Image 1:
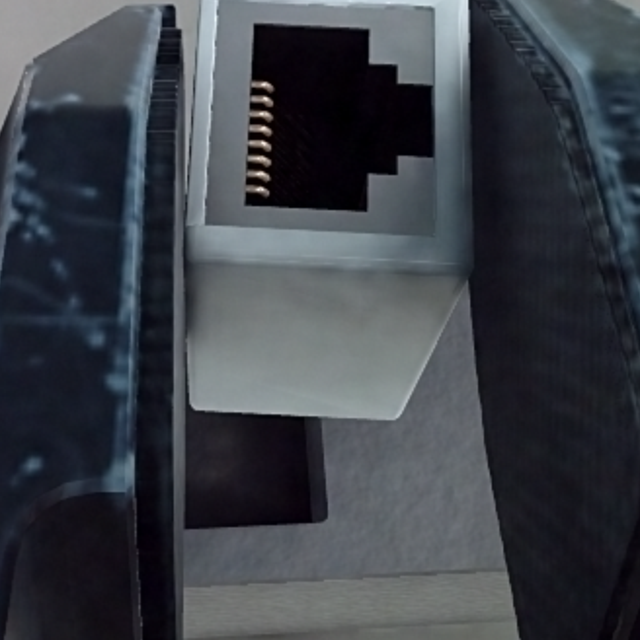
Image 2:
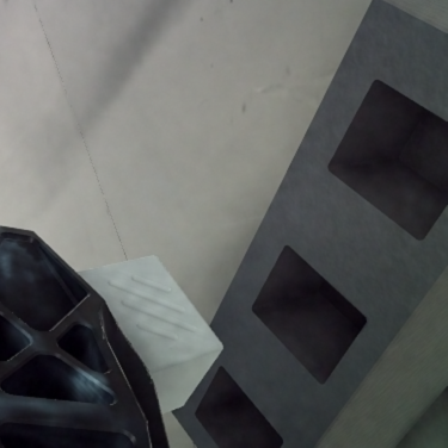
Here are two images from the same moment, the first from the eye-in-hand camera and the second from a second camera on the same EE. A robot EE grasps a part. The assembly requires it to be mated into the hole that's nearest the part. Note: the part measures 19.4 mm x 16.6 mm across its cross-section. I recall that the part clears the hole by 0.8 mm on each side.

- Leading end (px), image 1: (298, 300)
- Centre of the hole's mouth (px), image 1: (232, 423)
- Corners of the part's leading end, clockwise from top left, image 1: (202, 185), (400, 195), (400, 423), (188, 412)
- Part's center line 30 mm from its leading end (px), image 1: (326, 146)
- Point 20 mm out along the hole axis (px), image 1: (235, 367)
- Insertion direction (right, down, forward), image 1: [-0.02, 0.42, 0.91]
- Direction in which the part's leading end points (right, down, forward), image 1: [-0.02, 0.41, 0.91]
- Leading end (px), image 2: (170, 329)
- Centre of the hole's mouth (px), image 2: (304, 313)
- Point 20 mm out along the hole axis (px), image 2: (227, 337)
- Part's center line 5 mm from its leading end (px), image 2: (146, 336)
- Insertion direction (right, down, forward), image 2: [0.85, -0.13, 0.51]
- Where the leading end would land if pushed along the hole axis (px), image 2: (310, 290)
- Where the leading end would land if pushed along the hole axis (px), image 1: (279, 408)
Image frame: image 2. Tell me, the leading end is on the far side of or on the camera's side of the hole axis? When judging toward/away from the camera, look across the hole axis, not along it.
Camera's side
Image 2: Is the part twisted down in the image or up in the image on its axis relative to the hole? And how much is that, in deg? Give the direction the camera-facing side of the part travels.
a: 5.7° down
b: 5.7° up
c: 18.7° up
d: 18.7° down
a
